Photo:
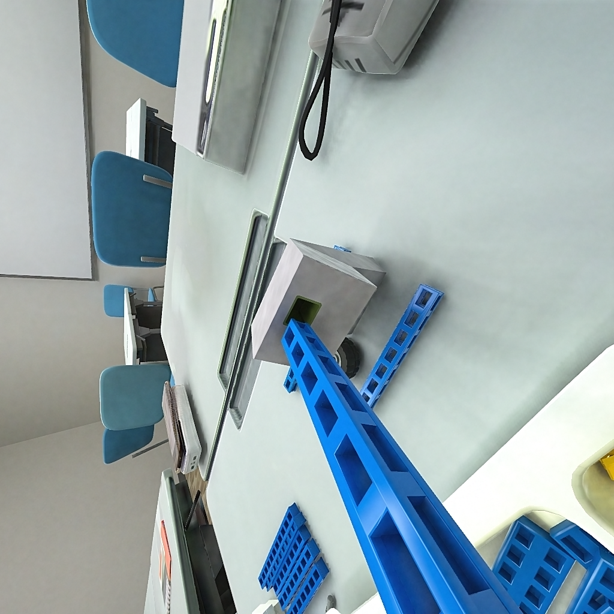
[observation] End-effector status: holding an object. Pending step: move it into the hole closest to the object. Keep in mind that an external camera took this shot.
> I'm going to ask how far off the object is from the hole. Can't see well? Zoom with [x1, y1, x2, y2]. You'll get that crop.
[190, 270, 350, 430]
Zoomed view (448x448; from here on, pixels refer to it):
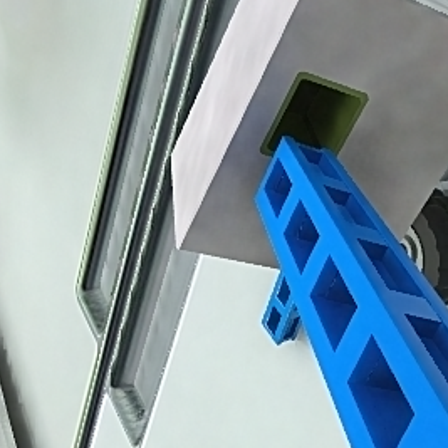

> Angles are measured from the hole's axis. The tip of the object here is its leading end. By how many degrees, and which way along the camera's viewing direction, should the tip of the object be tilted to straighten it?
8.6° toward the camera

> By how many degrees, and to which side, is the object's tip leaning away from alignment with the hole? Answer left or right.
5.3 degrees, left

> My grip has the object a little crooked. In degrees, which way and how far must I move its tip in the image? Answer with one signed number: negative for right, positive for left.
-5.3°

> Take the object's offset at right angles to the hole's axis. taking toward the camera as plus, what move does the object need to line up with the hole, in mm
+3.3 mm

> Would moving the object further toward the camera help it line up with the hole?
Yes
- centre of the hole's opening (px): [314, 124]
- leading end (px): [293, 175]
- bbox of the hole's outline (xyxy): [265, 77, 363, 166]
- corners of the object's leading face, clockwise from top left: [282, 134], [334, 151], [304, 214], [253, 199]
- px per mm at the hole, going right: 7.3
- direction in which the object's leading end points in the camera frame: [-0.28, -0.32, 0.90]

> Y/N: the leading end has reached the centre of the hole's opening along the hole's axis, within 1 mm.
no
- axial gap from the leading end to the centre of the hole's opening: 4.8 mm
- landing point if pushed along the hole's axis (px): [287, 155]
